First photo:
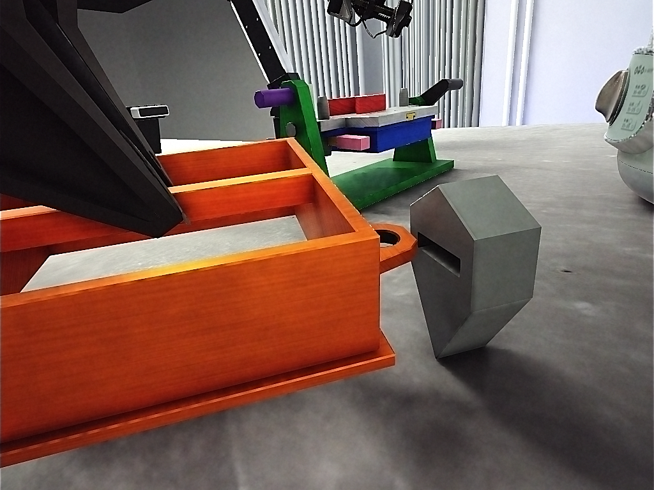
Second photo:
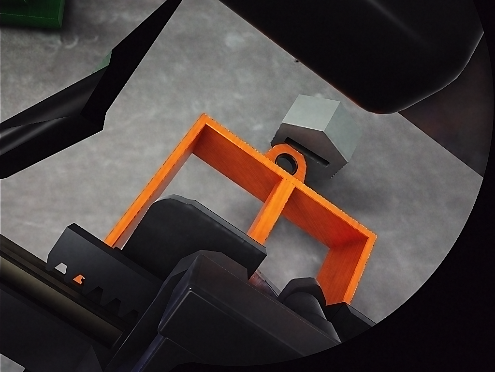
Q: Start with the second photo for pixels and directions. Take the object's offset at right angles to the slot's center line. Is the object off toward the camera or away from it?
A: toward
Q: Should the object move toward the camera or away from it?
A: away
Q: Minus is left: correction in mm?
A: 7 mm
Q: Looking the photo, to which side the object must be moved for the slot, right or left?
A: Right
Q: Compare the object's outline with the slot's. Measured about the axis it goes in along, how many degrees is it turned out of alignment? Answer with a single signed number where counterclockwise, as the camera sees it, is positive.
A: -7 degrees
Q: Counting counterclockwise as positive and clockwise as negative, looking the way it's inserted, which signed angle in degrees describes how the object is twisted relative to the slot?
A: -7°
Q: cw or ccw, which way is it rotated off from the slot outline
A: cw
